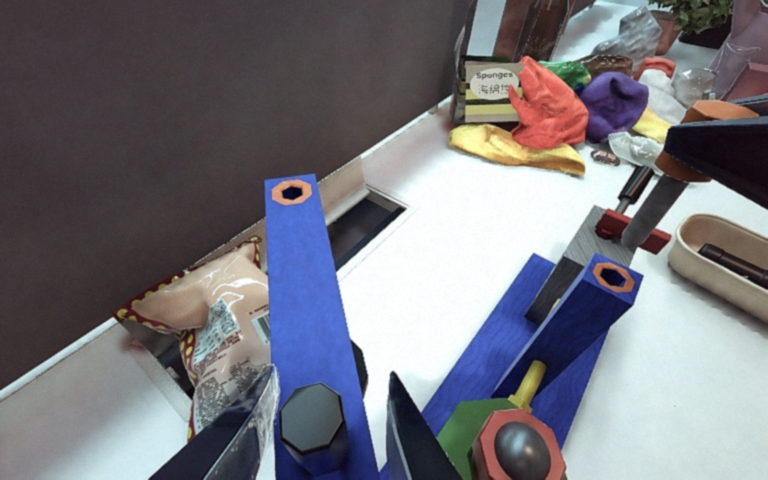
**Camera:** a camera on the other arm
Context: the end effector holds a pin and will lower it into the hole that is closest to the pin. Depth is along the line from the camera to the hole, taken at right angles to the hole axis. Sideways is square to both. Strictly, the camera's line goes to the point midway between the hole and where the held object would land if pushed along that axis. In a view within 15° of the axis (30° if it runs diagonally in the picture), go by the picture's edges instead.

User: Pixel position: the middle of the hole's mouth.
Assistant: [613, 276]

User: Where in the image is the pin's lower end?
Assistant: [627, 244]

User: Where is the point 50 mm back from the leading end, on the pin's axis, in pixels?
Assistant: [691, 158]

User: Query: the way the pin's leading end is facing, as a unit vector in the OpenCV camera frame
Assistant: [0.00, 0.72, 0.70]

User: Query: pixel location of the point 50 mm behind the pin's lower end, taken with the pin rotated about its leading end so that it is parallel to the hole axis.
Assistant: [697, 160]

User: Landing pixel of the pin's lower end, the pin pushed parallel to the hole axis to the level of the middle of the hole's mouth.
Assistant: [606, 269]

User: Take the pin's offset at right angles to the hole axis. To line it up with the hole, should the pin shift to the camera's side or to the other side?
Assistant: the camera's side

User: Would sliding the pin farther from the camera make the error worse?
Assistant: Yes

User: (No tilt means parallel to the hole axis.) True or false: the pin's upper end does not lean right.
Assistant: true

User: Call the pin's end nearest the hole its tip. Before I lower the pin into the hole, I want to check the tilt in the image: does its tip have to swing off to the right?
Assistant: No

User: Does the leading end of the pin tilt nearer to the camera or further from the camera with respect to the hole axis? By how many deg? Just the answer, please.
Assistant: 0 degrees

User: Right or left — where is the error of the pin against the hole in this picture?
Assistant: Left
